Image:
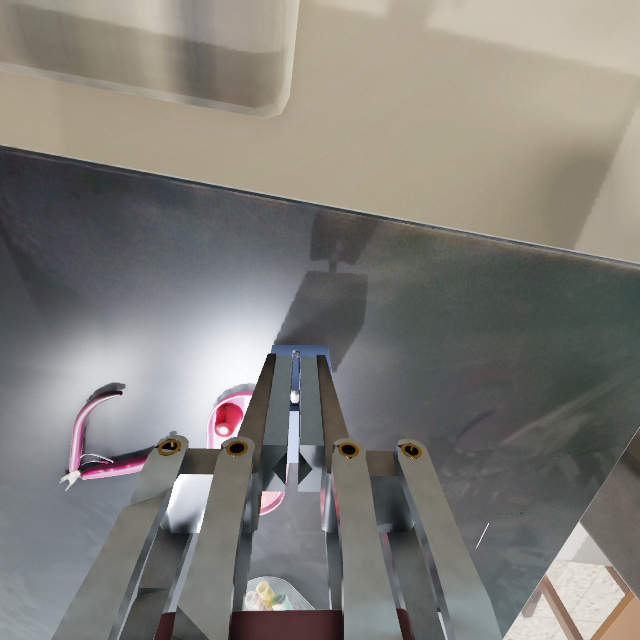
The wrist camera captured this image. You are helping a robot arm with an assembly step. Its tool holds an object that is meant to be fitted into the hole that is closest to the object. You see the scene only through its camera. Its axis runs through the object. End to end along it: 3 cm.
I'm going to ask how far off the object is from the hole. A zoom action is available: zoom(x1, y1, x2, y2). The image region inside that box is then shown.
zoom(240, 340, 340, 440)
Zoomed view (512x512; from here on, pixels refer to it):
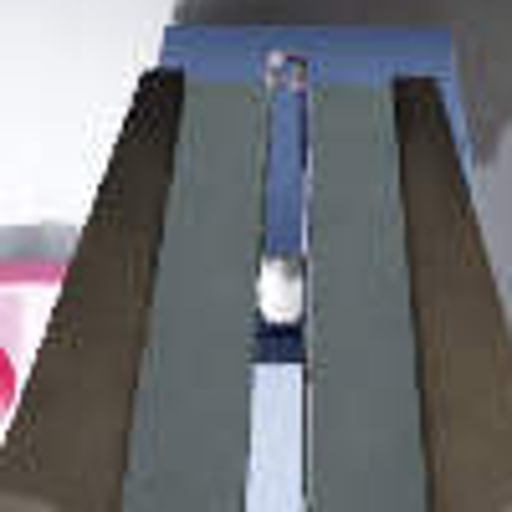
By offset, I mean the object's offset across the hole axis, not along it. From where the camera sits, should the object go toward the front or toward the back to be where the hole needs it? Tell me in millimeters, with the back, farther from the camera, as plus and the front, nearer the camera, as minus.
+2 mm
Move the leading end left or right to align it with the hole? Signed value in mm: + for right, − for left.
0
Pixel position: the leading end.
[282, 321]
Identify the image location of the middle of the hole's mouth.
[284, 333]
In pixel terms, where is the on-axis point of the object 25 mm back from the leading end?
[285, 94]
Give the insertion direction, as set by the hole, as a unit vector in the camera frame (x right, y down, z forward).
[-0.03, 0.93, 0.38]
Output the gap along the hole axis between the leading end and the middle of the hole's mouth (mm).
3 mm
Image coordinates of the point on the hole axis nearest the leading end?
[285, 312]
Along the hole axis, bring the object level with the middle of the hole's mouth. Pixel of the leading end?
[281, 343]
